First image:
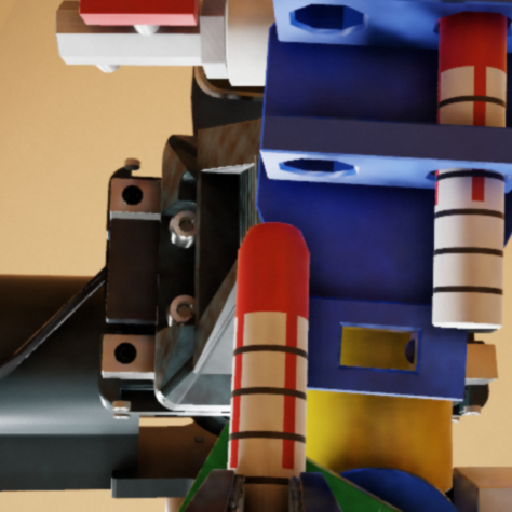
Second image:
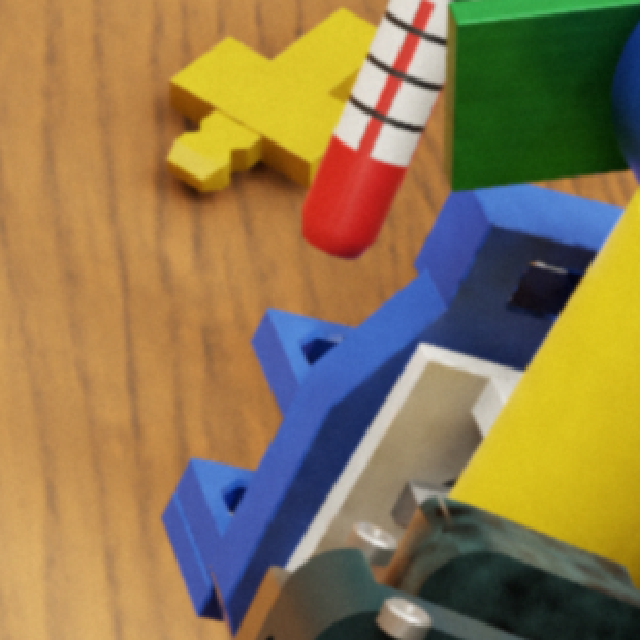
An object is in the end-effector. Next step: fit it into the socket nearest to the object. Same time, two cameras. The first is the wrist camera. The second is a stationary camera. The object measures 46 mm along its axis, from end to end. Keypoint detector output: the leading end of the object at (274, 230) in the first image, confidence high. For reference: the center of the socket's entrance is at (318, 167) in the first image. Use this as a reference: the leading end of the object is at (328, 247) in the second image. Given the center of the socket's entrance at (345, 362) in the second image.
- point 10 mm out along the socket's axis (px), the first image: (314, 240)
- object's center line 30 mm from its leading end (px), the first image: (266, 471)
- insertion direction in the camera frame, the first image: [0.06, -0.99, 0.11]
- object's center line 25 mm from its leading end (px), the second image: (419, 39)
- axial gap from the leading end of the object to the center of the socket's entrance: 10 mm
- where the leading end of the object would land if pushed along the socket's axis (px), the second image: (290, 318)
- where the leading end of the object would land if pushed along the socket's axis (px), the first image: (279, 155)
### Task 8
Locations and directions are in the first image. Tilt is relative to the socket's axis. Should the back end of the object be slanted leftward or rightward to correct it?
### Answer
It should be slanted leftward.
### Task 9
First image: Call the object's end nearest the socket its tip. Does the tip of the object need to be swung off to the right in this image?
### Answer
Yes.
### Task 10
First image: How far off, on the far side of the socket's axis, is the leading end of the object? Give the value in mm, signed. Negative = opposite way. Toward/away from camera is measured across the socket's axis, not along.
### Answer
-6
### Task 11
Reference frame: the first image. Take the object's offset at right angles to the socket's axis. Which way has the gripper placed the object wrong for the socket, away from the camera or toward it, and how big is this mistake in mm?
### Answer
Toward the camera, 6 mm.
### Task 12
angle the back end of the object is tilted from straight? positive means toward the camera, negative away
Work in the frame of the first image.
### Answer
+13°
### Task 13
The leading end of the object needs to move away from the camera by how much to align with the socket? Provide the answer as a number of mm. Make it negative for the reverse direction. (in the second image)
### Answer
-3
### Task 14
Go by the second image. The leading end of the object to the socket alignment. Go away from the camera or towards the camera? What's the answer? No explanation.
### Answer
towards
